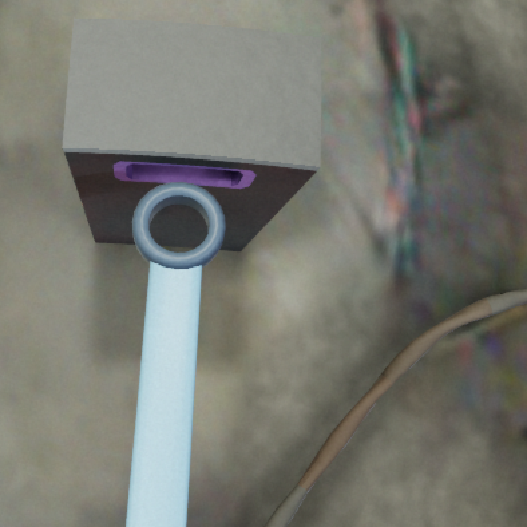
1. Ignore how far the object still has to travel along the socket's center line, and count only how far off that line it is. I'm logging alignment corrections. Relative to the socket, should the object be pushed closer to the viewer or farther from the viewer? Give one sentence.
It should be pushed farther from the viewer.
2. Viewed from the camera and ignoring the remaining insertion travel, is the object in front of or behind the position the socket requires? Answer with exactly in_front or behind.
in_front
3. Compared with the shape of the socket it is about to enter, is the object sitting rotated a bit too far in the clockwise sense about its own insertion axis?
No
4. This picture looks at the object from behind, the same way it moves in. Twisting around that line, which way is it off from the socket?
Counterclockwise.
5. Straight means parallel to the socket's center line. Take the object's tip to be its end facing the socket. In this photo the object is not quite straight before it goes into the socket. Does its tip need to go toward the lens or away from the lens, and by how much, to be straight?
Toward the lens, 6.1°
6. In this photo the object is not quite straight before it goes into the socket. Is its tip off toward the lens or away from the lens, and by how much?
Away from the lens, 6.1°
